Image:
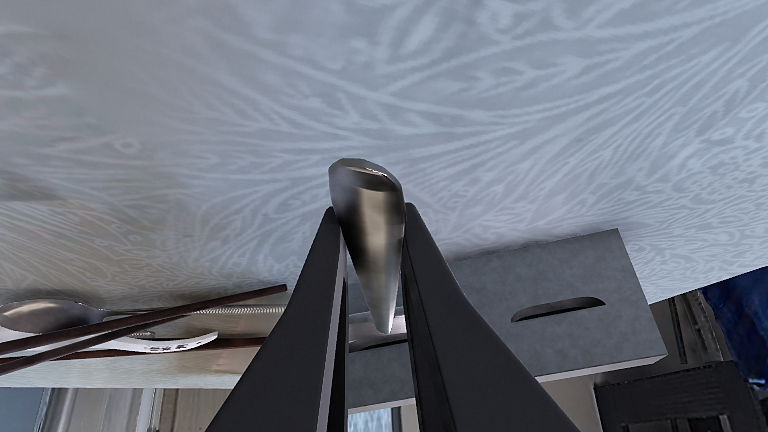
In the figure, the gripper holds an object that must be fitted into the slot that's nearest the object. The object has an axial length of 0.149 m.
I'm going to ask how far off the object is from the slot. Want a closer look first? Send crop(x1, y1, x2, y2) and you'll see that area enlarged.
crop(200, 122, 510, 432)
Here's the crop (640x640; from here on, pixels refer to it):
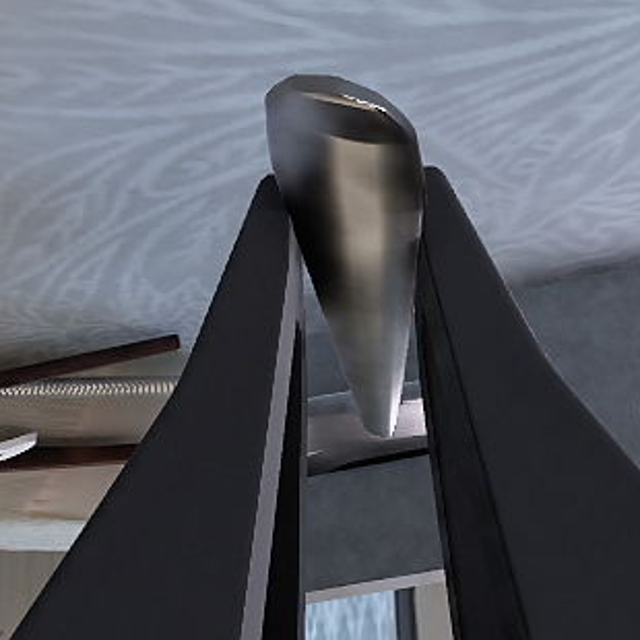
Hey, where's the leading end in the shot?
[377, 441]
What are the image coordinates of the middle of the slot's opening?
[381, 450]
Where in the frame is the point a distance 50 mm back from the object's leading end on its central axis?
[372, 399]
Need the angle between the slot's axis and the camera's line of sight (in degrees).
17.0°
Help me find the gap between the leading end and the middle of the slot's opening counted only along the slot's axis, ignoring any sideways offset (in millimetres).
7.2 mm
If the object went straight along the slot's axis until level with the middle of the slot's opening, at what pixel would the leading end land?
[384, 448]
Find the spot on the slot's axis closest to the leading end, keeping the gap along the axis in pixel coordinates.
[374, 444]
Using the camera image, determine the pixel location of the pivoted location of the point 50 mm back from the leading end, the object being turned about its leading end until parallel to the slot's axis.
[313, 382]
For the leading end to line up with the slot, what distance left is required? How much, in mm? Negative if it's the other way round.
0.8
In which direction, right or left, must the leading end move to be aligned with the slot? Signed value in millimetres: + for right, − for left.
-0.8
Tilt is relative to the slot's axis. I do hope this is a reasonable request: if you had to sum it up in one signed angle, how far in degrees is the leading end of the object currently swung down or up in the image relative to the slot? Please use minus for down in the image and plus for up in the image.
+3.7°
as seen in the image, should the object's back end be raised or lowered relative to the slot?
it should be raised.
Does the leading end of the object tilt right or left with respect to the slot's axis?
left
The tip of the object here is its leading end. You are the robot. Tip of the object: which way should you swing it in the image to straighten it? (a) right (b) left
a
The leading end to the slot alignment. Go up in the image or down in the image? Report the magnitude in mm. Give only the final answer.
down, 0.6 mm
